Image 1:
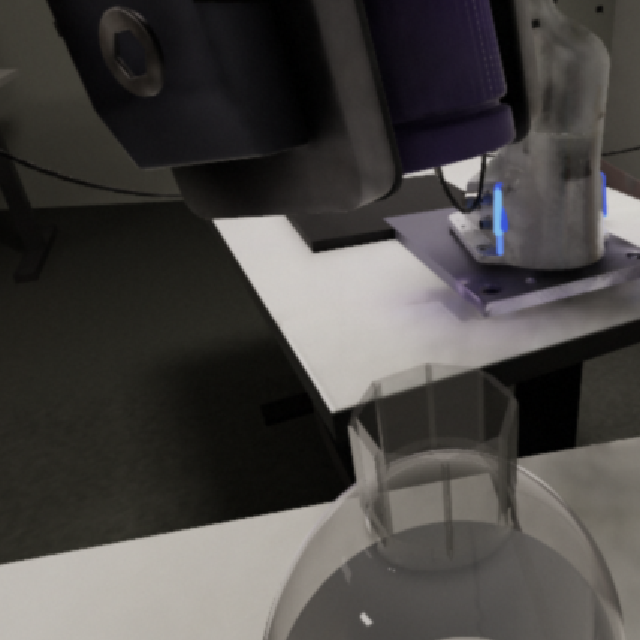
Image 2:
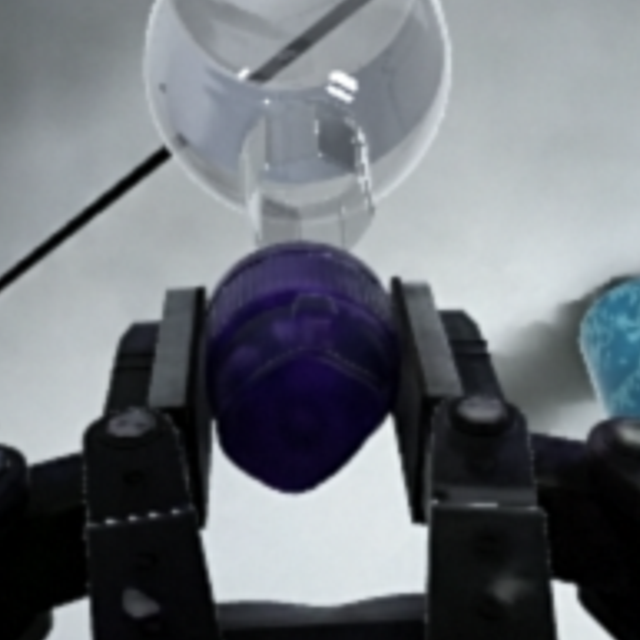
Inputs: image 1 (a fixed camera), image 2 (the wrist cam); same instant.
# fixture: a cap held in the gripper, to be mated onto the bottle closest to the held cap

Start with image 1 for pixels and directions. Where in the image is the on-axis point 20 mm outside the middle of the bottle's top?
[428, 295]
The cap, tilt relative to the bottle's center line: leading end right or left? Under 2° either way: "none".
right
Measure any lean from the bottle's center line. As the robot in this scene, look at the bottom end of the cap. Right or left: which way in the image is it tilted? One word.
right
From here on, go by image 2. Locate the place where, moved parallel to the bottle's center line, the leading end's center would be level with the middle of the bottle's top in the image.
[291, 197]
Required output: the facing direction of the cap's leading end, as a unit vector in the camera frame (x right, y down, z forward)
[-0.04, -0.48, 0.88]
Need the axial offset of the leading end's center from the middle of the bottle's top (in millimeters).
39.1 mm
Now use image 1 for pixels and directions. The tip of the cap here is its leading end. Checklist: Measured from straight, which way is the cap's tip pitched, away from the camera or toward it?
The tip is pitched 6° toward the camera.
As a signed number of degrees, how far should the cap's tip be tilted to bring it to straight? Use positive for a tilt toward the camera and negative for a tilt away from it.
-6°
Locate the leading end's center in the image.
[386, 160]
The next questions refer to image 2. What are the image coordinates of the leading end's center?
[299, 328]
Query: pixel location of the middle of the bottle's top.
[307, 210]
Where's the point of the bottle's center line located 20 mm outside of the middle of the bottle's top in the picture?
[312, 272]
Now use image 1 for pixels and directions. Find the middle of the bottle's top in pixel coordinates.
[434, 408]
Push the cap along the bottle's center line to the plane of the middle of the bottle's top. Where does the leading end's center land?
[407, 414]
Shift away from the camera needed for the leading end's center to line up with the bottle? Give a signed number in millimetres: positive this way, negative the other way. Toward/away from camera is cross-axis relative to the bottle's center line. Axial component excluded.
+0.8
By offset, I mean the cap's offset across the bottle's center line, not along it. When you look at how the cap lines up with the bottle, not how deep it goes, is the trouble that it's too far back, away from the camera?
No
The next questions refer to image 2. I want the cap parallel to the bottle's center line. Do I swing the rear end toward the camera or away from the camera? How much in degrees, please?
away, 11°
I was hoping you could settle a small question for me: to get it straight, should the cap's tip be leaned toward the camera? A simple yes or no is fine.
Yes
